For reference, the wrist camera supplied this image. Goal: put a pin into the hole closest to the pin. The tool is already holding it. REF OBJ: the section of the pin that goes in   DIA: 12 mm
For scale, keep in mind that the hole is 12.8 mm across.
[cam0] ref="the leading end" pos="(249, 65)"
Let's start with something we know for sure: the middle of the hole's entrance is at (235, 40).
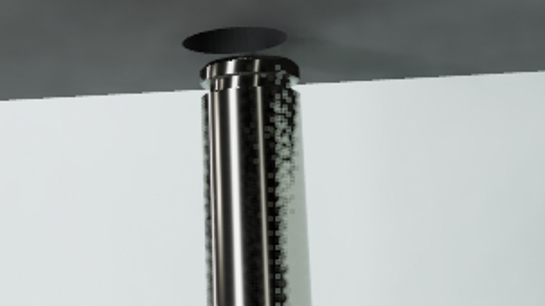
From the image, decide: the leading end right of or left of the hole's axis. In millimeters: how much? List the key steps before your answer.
Leading end at (249, 65), hole at (235, 40)
Gap along the axis ≈ 2.8 mm
Pushed straight in, it lands at (248, 43)
Its miss has a component of 12.5 px right
Scale that way ≈ 8.26 px/mm
Offset = 12.5 / 8.26 = 1.5 mm
So: right, 1.5 mm
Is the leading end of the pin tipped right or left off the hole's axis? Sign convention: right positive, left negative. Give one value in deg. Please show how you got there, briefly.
Leading end at (249, 65)
20 mm back along its center line: (256, 234)
If it were straight, that would be at (261, 234)
The difference has a component of 4.8 px left
At about 8.65 px/mm, that's 4.8 / 8.65 = 0.6 mm
Its rear end leans asin(0.6 / 20) = 2° that way, so its leading end points right
So: 2
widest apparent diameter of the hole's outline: 106 px
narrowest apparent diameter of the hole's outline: 26 px
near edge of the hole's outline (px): (234, 27)
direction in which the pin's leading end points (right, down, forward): [-0.05, -0.95, 0.30]
